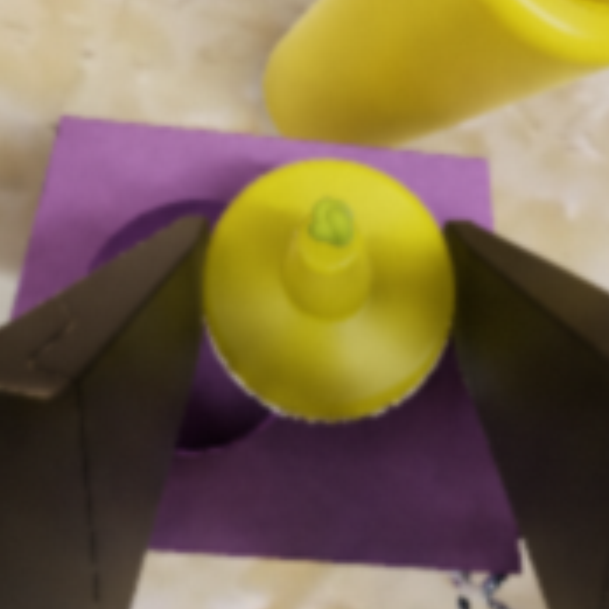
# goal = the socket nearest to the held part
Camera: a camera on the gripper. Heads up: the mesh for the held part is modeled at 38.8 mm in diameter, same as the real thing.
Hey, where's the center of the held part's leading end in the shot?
(326, 294)
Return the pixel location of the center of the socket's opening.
(196, 315)
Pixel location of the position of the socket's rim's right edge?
(316, 317)
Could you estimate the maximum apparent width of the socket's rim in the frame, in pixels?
257
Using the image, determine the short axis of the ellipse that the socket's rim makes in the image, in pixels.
241
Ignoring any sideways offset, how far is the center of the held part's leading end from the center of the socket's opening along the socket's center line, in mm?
Can't tell exactly when looking along the axis: probably 3 to 16 mm. A side view would help.
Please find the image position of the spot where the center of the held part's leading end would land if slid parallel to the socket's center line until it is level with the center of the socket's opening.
(317, 305)
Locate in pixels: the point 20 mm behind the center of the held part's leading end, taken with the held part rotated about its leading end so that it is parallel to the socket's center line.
(348, 267)
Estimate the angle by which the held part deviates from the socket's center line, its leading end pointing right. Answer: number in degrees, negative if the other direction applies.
8
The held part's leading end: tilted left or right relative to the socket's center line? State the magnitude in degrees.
8° right
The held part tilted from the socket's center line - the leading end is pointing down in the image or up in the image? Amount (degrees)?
1° up
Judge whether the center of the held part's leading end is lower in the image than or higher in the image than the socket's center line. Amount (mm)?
2.1 mm higher
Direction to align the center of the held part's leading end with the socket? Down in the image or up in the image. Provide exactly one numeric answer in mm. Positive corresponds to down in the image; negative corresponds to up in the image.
2.1
